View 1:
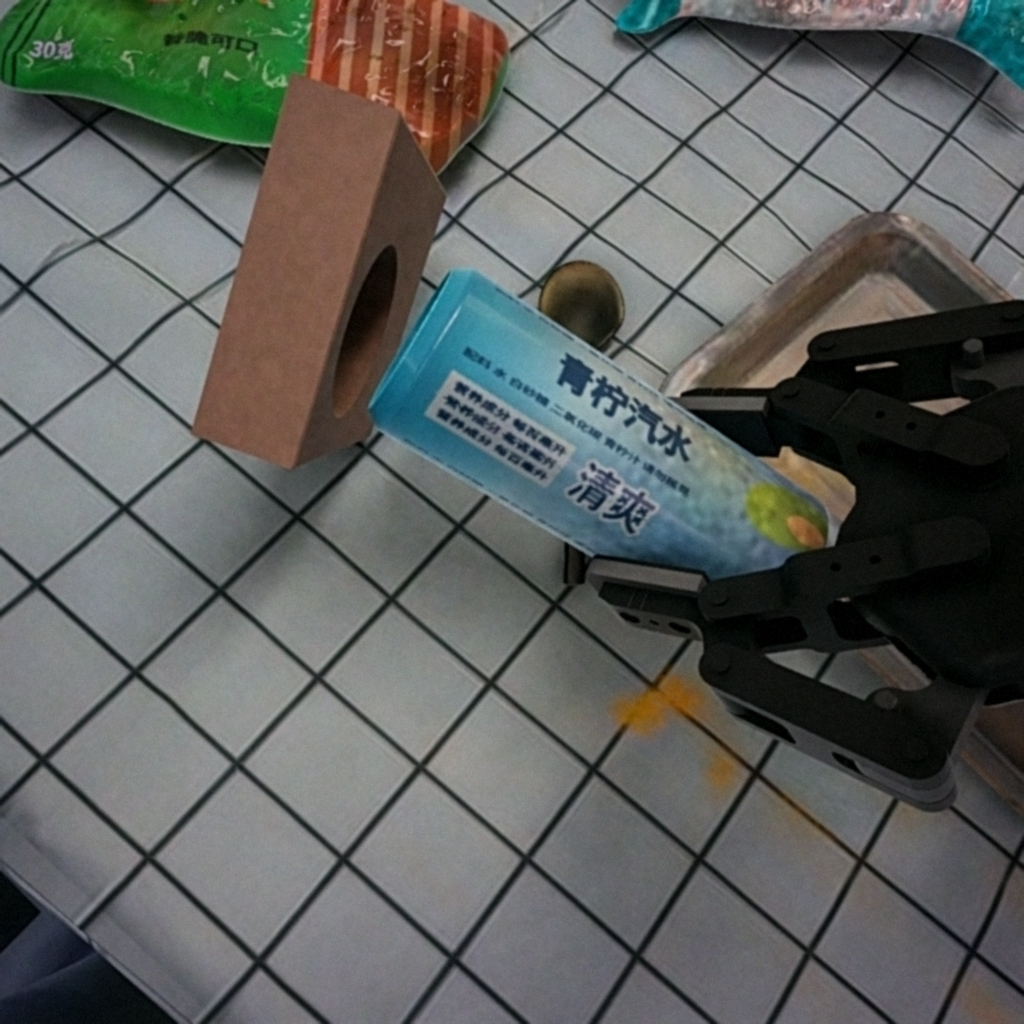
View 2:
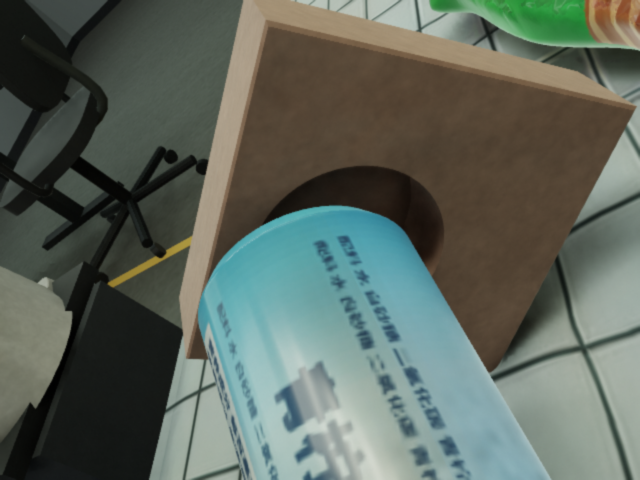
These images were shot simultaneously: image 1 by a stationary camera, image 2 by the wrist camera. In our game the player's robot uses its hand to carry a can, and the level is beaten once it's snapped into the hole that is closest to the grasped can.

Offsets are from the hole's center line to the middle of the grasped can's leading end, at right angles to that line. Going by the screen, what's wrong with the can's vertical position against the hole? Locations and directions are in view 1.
It's high
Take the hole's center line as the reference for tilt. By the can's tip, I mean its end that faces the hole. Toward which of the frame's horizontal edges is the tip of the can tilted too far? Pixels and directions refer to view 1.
Toward the top edge
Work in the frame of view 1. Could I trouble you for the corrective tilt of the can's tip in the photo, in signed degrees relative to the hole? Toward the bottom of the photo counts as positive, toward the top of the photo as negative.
+13°
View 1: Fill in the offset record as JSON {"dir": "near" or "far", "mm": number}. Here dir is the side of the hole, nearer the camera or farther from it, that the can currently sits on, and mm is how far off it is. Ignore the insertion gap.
{"dir": "near", "mm": 19}
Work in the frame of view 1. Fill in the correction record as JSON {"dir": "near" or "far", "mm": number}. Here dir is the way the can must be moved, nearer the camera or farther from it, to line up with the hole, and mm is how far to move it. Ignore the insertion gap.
{"dir": "far", "mm": 19}
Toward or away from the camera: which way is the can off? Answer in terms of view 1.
Toward the camera
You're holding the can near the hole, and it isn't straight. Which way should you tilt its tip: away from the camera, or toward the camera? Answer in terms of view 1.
away
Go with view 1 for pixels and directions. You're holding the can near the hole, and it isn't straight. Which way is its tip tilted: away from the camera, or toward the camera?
toward
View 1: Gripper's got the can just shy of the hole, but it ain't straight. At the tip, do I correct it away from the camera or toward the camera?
Away
